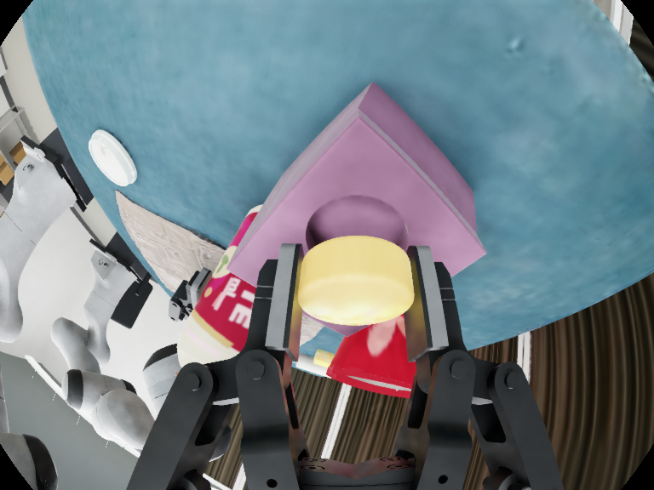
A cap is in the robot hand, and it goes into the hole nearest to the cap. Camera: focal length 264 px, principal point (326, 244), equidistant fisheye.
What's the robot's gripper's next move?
Tilt the cap's tail end 14° toward the camera, pivoting on its leading end. Shift the cap 4.0 mm away from the camera. Then slide it straight in.
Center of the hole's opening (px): (357, 240)
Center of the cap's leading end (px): (356, 265)
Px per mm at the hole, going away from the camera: 1.8
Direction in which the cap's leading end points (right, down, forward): [0.04, -0.80, 0.59]
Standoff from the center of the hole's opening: 19.5 mm
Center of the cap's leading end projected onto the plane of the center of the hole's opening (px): (356, 232)
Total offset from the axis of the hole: 4.0 mm
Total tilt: 14°
